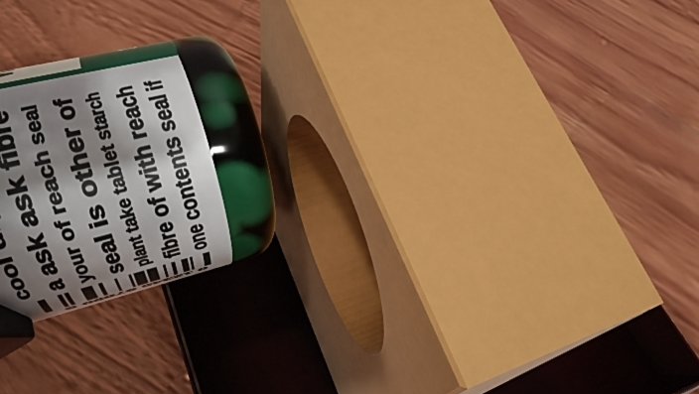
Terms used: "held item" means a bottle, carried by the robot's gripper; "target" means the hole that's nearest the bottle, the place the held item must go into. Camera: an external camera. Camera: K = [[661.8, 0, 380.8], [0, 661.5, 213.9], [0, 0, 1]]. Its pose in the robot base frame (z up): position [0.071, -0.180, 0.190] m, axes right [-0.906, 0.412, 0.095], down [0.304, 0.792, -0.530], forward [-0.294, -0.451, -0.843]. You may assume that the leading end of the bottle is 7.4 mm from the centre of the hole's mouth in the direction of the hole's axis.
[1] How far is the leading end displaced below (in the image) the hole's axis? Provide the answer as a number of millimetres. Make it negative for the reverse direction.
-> -23.9
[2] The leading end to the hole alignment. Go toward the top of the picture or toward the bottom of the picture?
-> Down
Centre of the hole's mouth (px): (330, 236)
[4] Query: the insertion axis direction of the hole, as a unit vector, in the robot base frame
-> [-1.00, 0.00, 0.00]
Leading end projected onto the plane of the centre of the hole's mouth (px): (278, 135)
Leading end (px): (247, 143)
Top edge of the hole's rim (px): (292, 116)
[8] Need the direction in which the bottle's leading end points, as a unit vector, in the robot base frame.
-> [-1.00, 0.02, -0.04]
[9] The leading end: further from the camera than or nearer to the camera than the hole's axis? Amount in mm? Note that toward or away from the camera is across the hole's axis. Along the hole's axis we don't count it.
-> Further, 20.0 mm
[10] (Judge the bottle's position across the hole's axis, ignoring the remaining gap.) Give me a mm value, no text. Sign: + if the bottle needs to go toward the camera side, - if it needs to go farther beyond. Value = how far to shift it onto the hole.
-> 20.0
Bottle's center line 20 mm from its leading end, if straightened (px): (157, 169)
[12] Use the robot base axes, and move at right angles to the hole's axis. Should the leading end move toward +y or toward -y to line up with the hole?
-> +y
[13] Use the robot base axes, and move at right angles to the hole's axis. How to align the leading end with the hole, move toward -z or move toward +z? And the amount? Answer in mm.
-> +z, 3.8 mm
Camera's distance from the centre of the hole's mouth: 13.3 cm
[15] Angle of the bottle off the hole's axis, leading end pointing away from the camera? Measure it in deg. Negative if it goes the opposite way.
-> 1
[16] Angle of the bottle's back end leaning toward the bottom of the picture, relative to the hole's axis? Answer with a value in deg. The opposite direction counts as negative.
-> -2
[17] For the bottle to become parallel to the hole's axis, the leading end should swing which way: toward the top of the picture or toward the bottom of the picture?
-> Up
